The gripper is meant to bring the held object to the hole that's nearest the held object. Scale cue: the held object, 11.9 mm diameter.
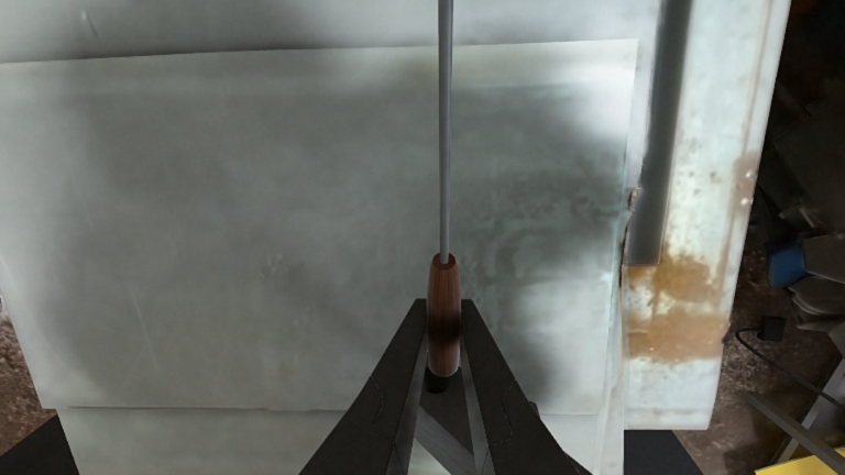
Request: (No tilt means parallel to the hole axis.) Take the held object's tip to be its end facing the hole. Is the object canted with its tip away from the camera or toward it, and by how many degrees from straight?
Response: Tip away from the camera, 7°

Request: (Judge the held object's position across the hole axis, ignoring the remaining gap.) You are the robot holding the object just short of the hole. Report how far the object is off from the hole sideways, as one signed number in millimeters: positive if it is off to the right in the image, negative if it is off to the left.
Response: +3 mm

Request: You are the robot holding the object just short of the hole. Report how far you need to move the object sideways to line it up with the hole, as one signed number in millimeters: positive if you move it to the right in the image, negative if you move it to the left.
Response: -3 mm
